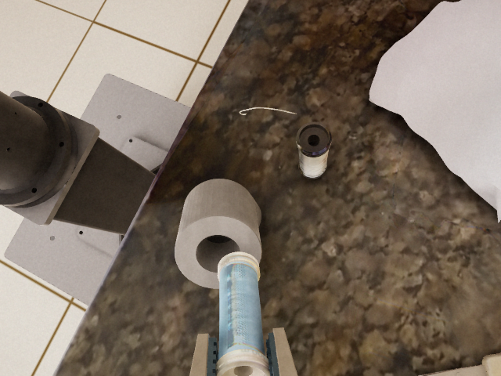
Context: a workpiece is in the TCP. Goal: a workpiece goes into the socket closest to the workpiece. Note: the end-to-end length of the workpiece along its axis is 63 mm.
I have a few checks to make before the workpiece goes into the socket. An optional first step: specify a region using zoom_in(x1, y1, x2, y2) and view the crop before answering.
zoom_in(120, 146, 350, 376)
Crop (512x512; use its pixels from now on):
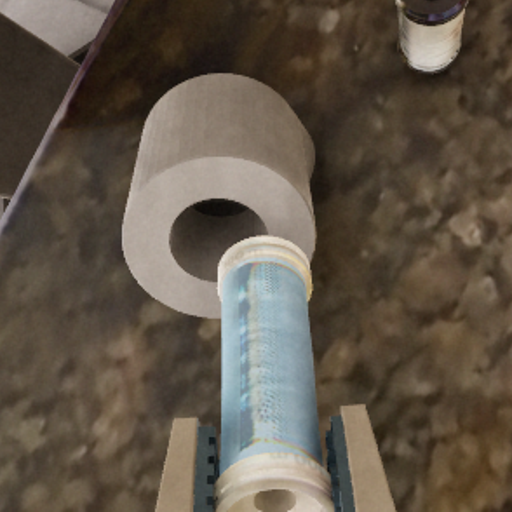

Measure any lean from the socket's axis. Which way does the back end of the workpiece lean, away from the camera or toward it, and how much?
Away from the camera, 6 degrees.

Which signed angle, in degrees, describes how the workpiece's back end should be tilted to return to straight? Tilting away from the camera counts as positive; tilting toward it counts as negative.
-6°

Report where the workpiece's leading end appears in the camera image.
(264, 270)

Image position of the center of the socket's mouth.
(219, 240)

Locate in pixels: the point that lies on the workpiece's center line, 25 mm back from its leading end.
(268, 355)

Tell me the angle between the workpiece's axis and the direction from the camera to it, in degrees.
41

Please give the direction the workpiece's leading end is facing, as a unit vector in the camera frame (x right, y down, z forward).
[-0.06, -0.50, 0.86]

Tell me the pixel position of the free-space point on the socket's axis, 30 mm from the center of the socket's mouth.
(216, 323)

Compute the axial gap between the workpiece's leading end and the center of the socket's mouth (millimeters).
12.2

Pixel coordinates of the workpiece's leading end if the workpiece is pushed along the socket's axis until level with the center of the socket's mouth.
(262, 239)

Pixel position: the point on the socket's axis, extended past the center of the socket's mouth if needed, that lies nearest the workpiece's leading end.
(218, 271)

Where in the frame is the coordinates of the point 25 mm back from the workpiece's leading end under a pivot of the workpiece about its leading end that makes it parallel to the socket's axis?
(267, 345)
